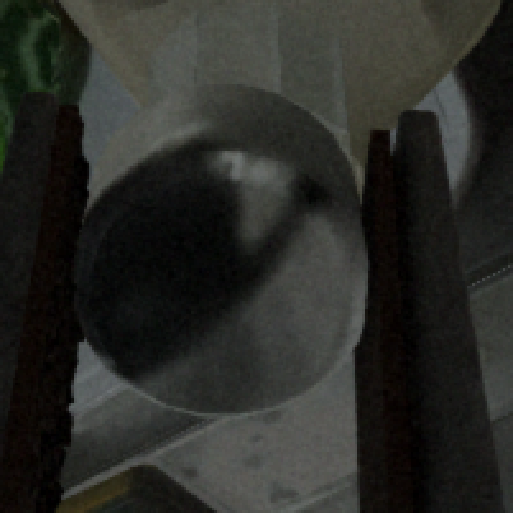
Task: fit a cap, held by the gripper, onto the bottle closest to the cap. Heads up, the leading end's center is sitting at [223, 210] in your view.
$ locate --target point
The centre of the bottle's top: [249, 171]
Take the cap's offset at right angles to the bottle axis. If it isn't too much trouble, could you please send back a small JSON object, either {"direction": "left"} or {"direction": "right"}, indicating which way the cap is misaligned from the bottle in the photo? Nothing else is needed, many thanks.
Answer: {"direction": "left"}

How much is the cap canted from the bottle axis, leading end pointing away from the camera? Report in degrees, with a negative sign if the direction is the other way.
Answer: 22

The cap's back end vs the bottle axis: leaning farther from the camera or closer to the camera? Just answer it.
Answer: closer

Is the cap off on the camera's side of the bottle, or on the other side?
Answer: the camera's side

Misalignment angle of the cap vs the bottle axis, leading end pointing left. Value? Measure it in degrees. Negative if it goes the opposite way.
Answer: -1
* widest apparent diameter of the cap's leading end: 272 px
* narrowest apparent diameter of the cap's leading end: 245 px
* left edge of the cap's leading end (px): [88, 208]
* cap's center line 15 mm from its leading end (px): [220, 273]
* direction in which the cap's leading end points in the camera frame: [0.07, -0.31, 0.95]
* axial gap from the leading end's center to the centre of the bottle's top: 6.6 mm
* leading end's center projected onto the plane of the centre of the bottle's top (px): [223, 167]
